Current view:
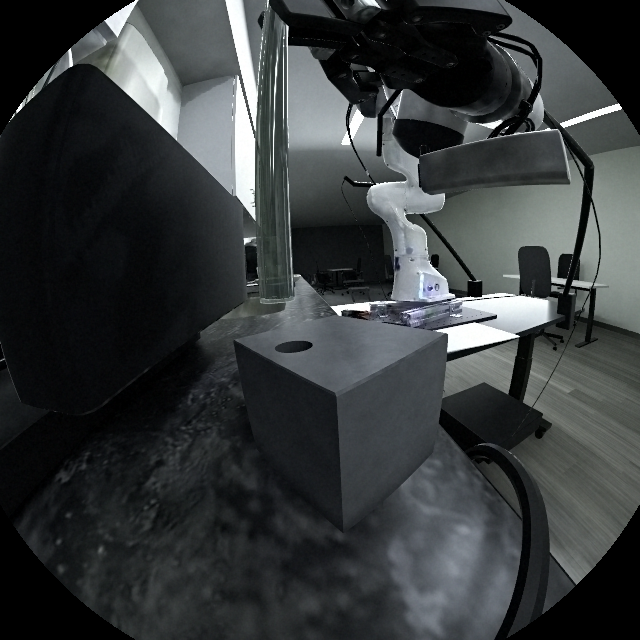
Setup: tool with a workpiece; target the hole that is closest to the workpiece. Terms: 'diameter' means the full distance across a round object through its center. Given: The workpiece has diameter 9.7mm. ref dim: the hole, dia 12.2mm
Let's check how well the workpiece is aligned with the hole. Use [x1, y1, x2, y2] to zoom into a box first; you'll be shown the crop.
[170, 180, 440, 450]
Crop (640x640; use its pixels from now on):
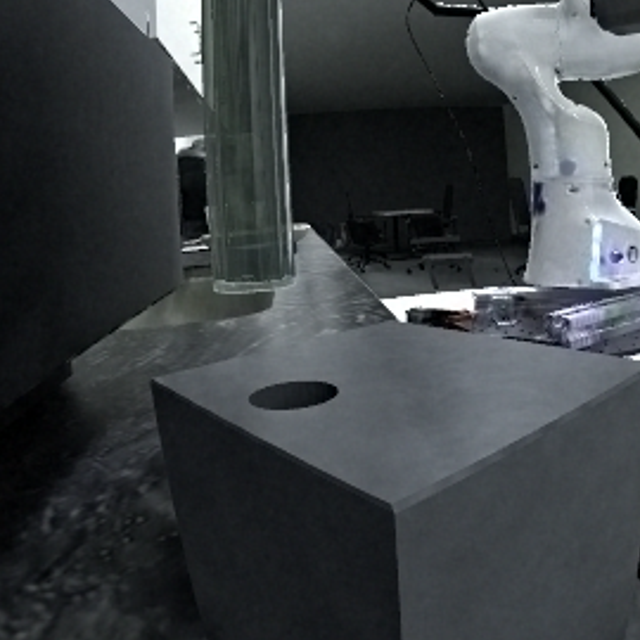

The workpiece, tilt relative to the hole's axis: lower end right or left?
Left

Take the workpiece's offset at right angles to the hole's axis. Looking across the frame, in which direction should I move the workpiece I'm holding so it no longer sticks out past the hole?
To the right.

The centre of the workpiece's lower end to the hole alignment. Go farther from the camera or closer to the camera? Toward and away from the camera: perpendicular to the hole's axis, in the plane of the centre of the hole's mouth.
Farther

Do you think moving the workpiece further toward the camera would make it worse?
Yes
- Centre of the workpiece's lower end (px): [254, 286]
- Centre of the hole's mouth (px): [293, 394]
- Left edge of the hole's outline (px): [247, 399]
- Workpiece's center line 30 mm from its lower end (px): [242, 34]
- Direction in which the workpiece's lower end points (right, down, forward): [0.05, 0.98, 0.20]
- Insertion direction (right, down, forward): [0.08, 0.97, 0.21]
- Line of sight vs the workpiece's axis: 83°
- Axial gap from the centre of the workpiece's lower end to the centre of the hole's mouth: 15.9 mm
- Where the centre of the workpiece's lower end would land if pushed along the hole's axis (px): [269, 415]
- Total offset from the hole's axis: 8.1 mm
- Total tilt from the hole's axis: 2°
